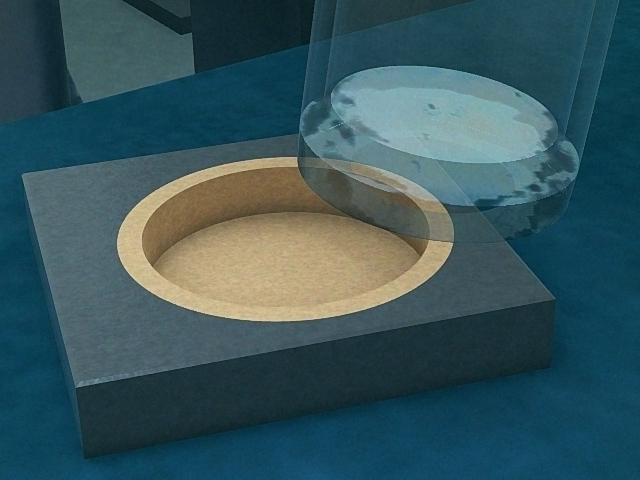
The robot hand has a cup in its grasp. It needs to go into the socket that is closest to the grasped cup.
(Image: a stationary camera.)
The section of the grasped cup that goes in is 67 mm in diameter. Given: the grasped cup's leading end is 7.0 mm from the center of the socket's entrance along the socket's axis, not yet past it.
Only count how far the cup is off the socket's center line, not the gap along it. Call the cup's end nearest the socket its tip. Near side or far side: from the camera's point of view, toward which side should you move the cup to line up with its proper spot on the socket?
Near side
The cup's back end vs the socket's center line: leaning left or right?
Right
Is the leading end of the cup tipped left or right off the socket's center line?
Left
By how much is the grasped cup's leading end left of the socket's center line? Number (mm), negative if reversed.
-35.1
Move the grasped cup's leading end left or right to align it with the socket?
Left
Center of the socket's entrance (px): (285, 230)
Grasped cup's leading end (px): (432, 175)
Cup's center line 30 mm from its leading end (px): (453, 60)
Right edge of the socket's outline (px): (429, 229)
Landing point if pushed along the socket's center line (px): (432, 201)
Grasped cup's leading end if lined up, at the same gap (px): (284, 204)
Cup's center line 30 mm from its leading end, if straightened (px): (435, 59)
